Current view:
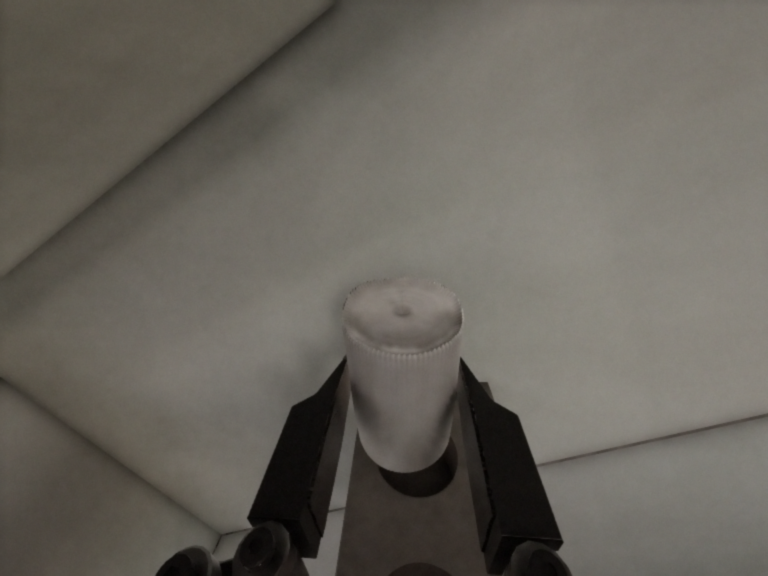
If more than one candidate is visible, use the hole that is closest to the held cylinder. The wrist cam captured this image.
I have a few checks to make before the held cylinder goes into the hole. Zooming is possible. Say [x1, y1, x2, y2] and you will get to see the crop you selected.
[160, 126, 610, 576]
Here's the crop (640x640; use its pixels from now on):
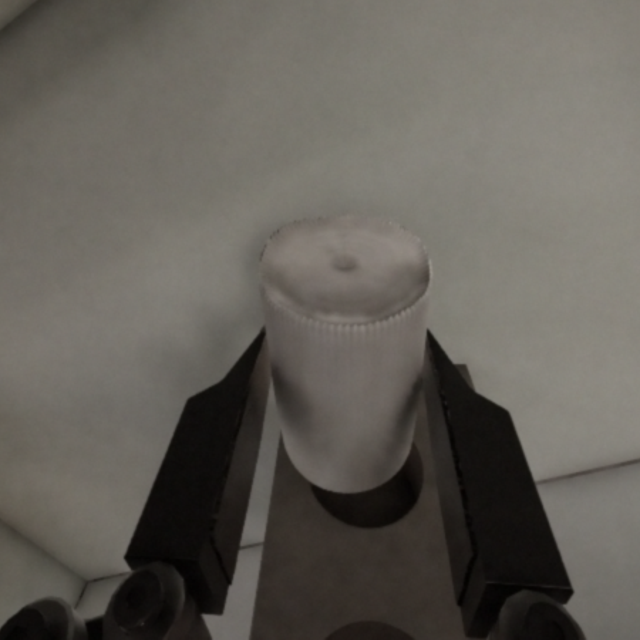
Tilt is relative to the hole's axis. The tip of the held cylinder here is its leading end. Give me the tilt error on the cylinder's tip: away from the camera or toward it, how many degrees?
Away from the camera, 7°
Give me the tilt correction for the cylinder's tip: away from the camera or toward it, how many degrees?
Toward the camera, 7°
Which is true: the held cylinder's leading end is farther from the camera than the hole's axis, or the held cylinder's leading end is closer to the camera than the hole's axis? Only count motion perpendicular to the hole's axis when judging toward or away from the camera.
closer
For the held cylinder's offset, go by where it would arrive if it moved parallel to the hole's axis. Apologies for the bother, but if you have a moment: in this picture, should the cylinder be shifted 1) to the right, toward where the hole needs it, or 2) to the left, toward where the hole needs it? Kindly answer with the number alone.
1
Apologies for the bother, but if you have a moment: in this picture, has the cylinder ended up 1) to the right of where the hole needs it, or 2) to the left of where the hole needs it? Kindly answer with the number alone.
2
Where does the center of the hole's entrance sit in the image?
(364, 463)
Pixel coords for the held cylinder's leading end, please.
(346, 425)
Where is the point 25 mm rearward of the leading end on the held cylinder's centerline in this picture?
(345, 372)
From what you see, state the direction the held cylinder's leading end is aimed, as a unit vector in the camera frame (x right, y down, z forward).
[0.05, 0.82, 0.57]
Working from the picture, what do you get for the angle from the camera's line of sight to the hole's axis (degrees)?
33
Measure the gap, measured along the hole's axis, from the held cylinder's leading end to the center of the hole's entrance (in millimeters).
26
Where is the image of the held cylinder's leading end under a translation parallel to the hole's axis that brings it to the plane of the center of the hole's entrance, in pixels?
(346, 479)
